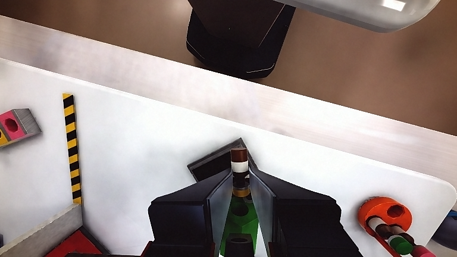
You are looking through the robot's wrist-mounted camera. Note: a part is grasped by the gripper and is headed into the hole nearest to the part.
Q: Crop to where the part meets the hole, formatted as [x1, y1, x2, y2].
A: [160, 110, 290, 240]
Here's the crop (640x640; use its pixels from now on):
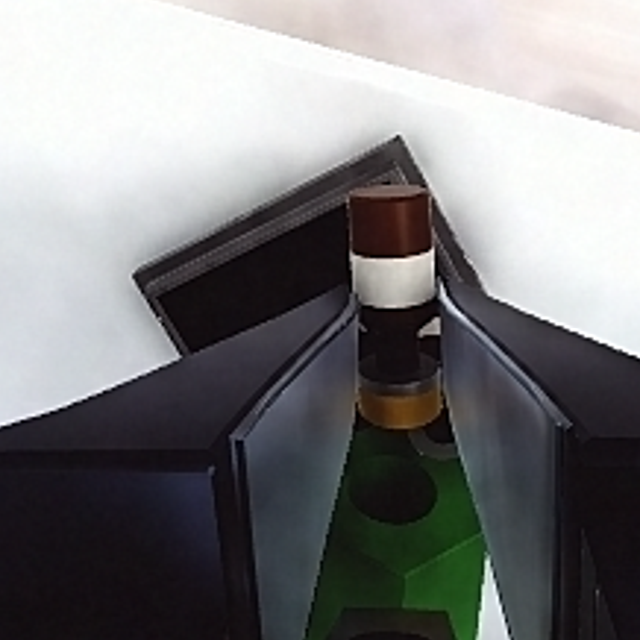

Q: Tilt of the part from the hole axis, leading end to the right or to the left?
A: Right

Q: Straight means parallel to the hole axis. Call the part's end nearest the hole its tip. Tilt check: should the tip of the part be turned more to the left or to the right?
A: left

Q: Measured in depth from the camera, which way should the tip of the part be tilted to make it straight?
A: Away from the camera

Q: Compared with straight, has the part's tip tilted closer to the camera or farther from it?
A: Closer to the camera.

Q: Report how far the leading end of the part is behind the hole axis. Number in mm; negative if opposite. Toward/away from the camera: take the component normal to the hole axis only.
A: -4.0

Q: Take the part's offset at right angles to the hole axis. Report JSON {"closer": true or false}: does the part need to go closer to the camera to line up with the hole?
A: {"closer": false}
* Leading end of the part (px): (400, 408)
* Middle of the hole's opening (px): (391, 487)
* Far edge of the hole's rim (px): (393, 455)
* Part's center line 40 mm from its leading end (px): (389, 203)
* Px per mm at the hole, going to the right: 4.9
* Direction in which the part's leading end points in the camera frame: [0.06, 1.00, 0.02]
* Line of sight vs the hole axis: 49°
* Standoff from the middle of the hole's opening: 21.2 mm
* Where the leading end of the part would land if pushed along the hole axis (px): (392, 502)
